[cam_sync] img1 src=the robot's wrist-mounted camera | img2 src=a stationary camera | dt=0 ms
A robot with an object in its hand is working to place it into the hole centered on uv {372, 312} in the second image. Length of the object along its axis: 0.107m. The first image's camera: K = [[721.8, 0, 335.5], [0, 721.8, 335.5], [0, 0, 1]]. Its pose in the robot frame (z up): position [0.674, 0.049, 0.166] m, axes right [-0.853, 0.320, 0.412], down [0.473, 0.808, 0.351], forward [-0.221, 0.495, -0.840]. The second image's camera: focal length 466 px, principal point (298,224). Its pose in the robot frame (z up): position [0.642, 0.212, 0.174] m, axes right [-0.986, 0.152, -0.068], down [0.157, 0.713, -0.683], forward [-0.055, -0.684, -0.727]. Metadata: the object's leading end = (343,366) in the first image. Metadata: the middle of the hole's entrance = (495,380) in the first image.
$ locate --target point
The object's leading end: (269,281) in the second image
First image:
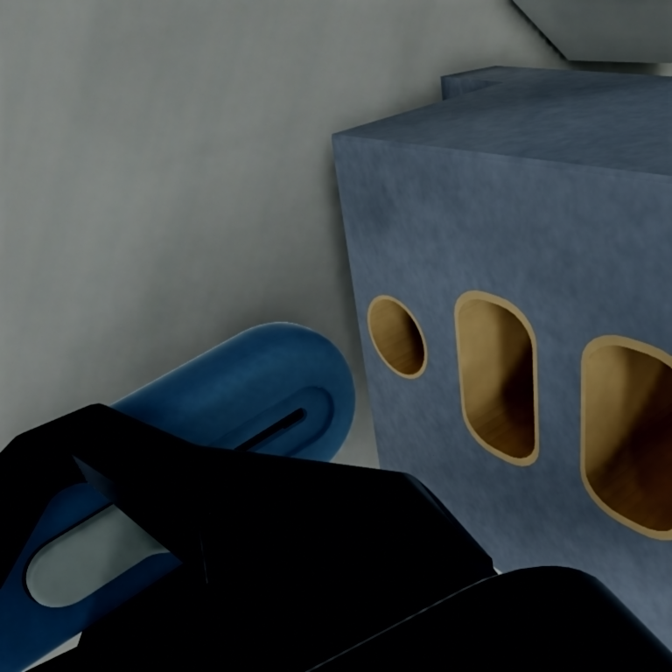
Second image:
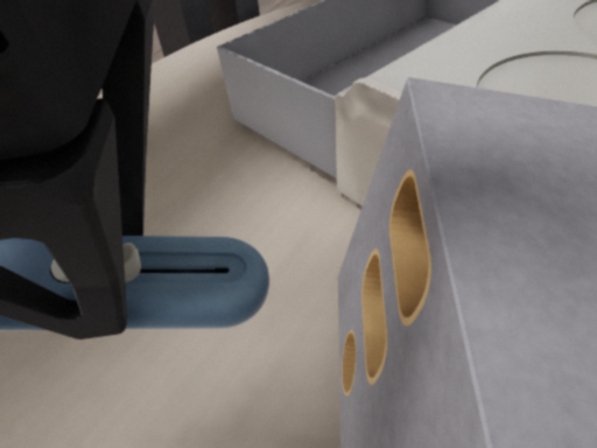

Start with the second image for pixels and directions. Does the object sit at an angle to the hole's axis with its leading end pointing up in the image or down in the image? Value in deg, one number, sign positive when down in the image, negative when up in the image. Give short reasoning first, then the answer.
Leading end at (269,281)
50 mm back along its center line: (105,280)
If it were straight, that would be at (109,261)
The difference has a component of 19.2 px down in the image
At about 3.29 px/mm, that's 19.2 / 3.29 = 5.8 mm
Its tail end leans asin(5.8 / 50) = 7° that way, so its leading end points up in the image
Final answer: -7
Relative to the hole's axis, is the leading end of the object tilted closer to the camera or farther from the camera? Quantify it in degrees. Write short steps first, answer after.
If it were straight, the object would be seen about 88° from end-on
It's seen about 86° from end-on
Its tail end leans 88 - 86 = 2° closer to the camera, so its leading end points farther from the camera
Final answer: 2° farther
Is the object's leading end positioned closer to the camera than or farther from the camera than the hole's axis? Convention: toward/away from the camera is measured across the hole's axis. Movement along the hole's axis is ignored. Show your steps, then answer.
The second image: leading end at (269,281), hole at (372,312)
The first image: leading end at (343,366), hole at (495,380)
Let g be the gap along the axis, d the offset away from the second image's camera, and s the offset downward in the second image
s ≈ -5.9 mm
In the second image it looks 33.2 mm out along the axis: 0.97 g + 0.25 d + 0.01 s = 33.2
In the first image it looks -16.7 mm across the axis (down is positive): -0.97 d + 0.25 s = -16.7
Solving: g = 30.2 mm, d = 15.7 mm
Final answer: farther
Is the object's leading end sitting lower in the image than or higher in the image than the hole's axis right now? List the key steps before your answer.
Leading end at (269,281), hole at (372,312)
Gap along the axis ≈ 30.3 mm
Pushed straight in, it lands at (362,292)
Its miss has a component of 19.4 px up in the image
Scale that way ≈ 3.3 px/mm
Offset = 19.4 / 3.3 = 5.9 mm
Final answer: higher
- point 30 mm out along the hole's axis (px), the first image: (386,445)
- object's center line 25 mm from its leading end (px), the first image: (230,435)
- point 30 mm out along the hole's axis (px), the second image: (269,300)
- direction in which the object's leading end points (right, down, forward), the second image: [0.99, 0.02, 0.13]
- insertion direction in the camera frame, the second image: [0.99, 0.13, 0.08]
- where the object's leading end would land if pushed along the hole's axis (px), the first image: (457,309)
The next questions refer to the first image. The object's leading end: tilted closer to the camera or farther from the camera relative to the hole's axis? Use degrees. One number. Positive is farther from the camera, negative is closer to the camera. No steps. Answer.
-6
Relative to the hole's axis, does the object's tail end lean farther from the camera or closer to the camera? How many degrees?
6° farther
